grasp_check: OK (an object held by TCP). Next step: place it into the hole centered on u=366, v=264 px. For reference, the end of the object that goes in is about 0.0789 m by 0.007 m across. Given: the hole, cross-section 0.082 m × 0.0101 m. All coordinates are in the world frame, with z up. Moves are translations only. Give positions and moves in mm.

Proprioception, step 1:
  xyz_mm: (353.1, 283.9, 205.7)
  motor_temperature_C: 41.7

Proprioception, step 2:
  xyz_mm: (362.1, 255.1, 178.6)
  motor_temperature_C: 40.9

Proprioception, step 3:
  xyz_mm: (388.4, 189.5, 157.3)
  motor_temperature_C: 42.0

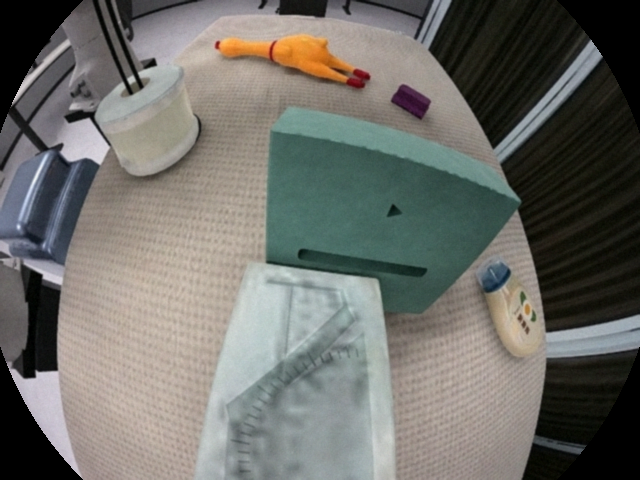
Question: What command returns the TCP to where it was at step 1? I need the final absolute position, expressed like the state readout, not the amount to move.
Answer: (353.1, 283.9, 205.7)

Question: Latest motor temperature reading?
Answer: 42.0 C
